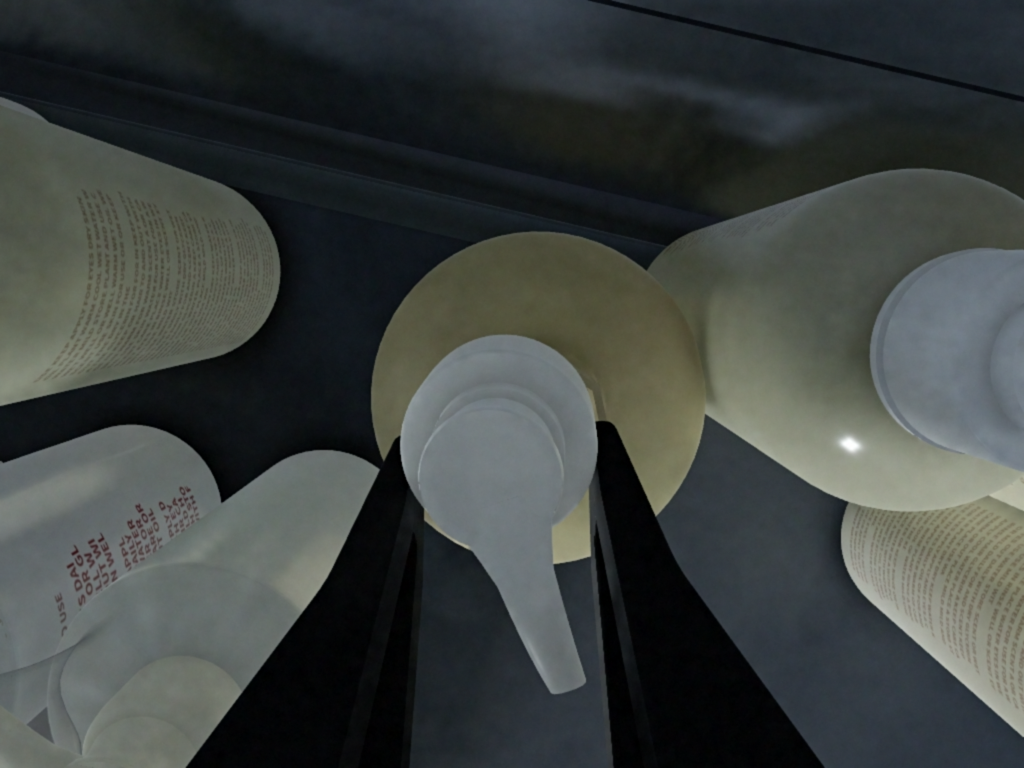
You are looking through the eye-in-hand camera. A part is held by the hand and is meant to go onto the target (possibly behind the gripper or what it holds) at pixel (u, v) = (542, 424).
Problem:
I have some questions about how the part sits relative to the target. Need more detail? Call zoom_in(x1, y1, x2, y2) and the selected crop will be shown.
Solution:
zoom_in(320, 260, 710, 650)
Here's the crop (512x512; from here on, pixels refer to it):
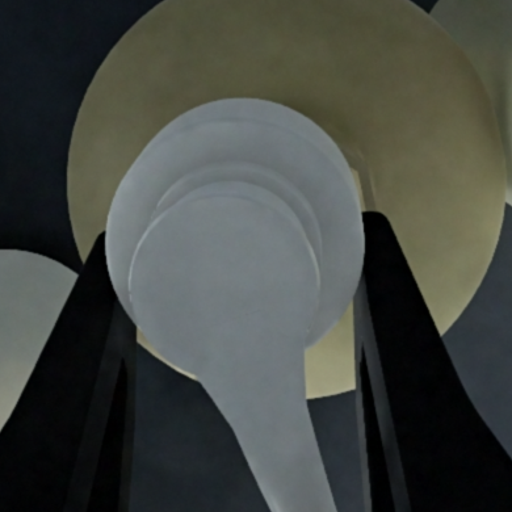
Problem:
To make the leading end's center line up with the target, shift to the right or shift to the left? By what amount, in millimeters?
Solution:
right, 6.5 mm
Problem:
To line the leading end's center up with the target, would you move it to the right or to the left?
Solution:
right
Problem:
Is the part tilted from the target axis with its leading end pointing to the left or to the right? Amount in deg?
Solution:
right, 2 degrees
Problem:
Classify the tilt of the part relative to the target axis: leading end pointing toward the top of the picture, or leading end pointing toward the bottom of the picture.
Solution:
up
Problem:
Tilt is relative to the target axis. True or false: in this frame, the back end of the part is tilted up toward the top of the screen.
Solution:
False
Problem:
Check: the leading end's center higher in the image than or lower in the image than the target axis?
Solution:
higher
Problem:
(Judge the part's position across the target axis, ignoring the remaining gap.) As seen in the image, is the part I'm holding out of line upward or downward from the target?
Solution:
upward
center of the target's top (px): (291,216)
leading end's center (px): (242,214)
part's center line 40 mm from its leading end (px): (223,290)
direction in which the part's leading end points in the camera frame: [0.04, -0.14, 0.99]
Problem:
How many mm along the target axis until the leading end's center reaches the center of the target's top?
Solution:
Can't tell exactly when looking along the axis: probably 5 to 23 mm. A side view would help.
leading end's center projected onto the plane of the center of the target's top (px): (243,203)
